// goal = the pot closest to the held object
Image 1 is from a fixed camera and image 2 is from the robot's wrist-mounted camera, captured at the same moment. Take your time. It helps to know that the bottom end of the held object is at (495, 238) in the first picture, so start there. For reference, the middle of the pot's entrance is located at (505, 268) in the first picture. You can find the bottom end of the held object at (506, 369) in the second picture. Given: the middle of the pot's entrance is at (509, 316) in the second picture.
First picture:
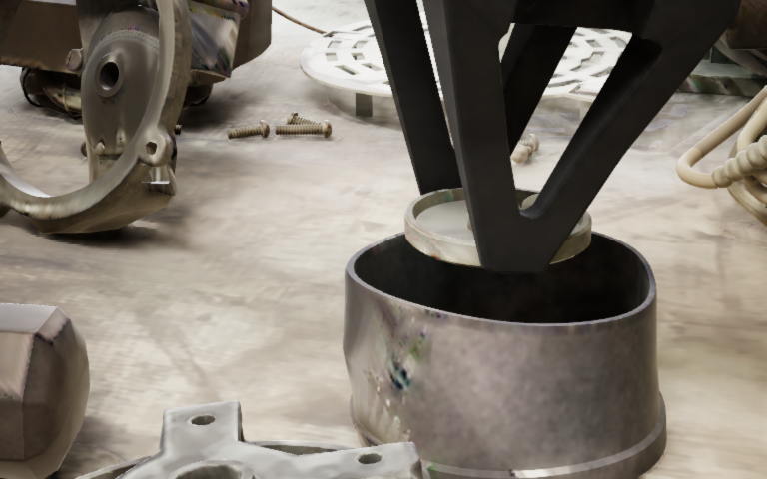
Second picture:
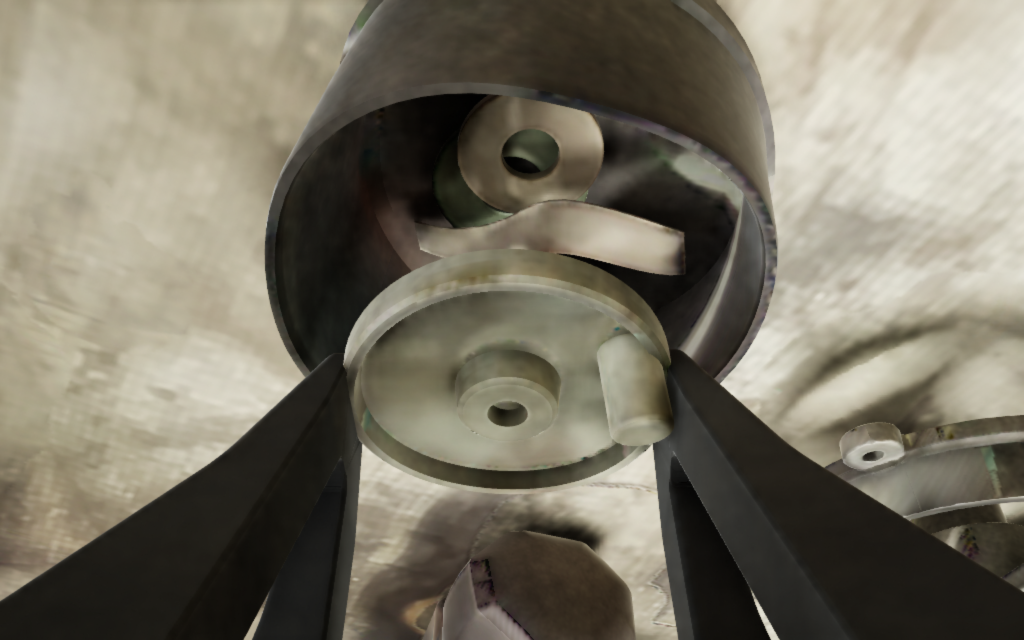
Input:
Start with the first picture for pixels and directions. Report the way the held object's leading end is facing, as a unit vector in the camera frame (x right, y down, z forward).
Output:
[-0.01, 0.94, 0.33]
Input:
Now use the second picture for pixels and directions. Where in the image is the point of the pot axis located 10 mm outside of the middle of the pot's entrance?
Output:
(509, 367)
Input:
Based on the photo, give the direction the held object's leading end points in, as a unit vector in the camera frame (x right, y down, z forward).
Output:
[0.01, -0.70, 0.72]
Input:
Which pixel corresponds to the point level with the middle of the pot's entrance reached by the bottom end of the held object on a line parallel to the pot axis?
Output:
(506, 331)
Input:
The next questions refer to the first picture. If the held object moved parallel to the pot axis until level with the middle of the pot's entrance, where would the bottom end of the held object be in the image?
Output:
(493, 268)
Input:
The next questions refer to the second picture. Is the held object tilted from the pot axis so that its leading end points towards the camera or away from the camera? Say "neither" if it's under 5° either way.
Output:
neither
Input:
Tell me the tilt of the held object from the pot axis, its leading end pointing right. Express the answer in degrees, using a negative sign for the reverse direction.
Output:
1
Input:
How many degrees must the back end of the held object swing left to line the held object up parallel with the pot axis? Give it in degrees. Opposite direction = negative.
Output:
-1
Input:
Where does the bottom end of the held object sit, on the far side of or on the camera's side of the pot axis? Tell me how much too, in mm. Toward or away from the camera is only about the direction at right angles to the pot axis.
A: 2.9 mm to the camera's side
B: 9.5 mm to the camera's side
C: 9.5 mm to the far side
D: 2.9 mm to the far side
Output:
D
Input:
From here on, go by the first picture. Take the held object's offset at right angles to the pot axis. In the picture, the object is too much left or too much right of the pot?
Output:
Too much left
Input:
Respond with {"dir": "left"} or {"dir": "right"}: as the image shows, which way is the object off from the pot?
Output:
{"dir": "left"}
